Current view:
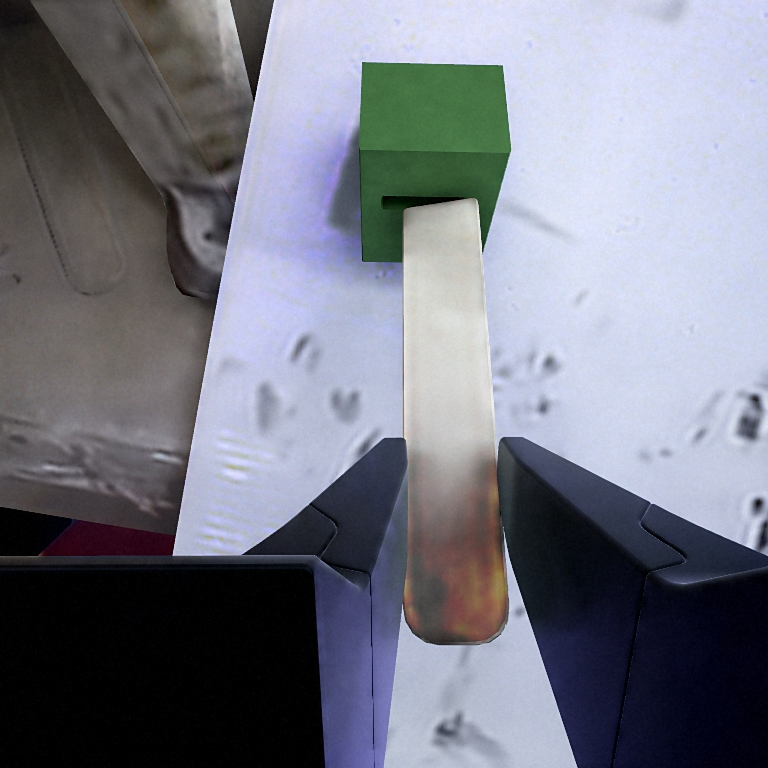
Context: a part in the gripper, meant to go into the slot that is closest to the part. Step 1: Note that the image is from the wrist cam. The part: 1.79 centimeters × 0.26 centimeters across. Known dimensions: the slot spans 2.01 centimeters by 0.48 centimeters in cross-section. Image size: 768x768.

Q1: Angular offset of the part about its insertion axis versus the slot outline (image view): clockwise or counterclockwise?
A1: counterclockwise
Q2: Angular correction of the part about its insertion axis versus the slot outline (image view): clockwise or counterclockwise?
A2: clockwise
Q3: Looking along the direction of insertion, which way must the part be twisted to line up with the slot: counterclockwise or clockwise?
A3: clockwise
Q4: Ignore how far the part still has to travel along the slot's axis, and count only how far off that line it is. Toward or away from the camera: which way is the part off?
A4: Toward the camera
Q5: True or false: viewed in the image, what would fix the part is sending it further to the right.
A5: False
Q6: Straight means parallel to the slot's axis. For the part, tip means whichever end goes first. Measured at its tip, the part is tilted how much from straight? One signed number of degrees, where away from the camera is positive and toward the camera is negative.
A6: +3°
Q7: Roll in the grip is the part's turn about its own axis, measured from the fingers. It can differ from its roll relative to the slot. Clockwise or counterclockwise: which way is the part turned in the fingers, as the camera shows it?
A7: counterclockwise
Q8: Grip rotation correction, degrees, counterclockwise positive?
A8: -13°
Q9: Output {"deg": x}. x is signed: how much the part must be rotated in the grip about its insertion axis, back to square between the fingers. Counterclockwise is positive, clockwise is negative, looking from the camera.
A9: {"deg": -13}
